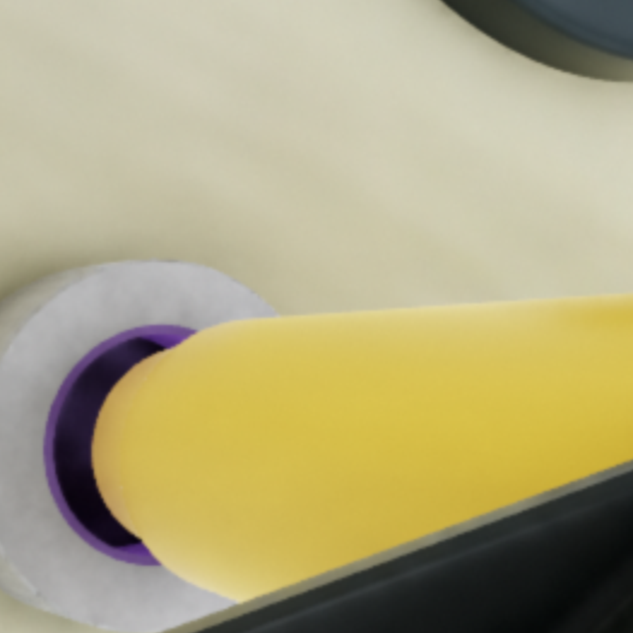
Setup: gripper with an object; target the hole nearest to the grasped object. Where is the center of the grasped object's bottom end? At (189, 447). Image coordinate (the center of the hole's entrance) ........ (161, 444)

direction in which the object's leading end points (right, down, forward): [-0.54, 0.05, 0.84]
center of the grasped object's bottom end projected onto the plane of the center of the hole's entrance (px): (177, 446)
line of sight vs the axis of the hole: 23 degrees
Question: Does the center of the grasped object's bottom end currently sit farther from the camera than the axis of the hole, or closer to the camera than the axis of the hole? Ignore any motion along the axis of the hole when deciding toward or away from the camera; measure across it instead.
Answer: farther
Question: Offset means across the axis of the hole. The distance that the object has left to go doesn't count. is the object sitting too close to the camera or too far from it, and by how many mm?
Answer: too far from the camera, 2 mm
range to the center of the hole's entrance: 21.8 cm
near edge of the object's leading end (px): (90, 438)
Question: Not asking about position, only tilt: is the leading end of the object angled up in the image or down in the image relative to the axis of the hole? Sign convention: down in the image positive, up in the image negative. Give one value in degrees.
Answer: -1
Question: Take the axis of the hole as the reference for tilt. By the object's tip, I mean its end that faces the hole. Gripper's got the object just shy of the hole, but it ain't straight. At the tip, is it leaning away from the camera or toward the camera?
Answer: Away
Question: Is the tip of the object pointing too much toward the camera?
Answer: No
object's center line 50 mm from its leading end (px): (380, 474)
